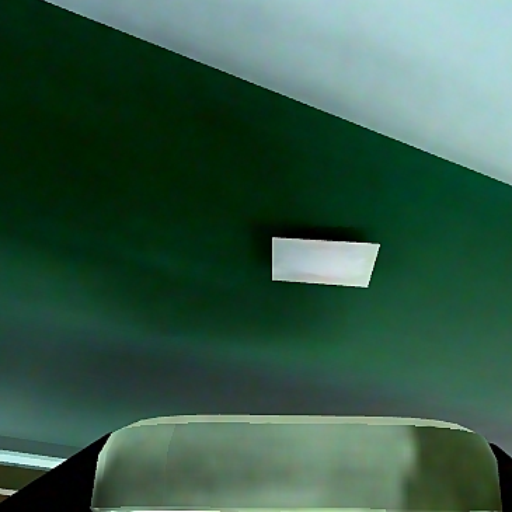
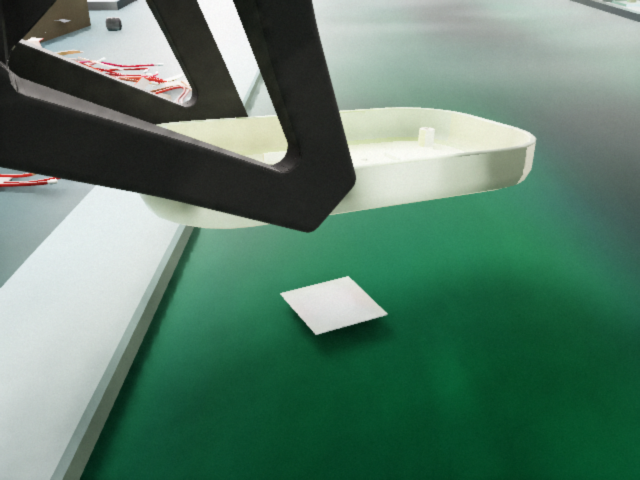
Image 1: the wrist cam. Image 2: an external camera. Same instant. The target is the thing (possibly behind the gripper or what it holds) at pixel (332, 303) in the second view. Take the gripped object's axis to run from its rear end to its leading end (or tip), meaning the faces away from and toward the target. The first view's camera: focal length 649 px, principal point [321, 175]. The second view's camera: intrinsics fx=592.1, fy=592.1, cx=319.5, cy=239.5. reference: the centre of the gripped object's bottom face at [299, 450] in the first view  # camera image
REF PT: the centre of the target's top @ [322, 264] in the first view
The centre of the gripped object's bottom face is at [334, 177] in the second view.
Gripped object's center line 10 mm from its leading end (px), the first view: [298, 510]
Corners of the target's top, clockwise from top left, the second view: [280, 293], [348, 275], [388, 313], [314, 335]
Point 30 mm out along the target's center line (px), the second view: [332, 206]
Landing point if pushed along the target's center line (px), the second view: [334, 305]
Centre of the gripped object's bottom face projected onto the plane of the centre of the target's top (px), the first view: [315, 263]
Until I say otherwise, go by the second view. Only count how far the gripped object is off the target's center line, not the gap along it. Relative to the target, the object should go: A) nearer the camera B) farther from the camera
B
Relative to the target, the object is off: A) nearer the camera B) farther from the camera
A
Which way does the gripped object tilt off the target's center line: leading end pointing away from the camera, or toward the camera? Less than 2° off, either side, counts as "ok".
Toward
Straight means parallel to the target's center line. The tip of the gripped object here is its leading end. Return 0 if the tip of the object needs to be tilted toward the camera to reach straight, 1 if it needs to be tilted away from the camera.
1
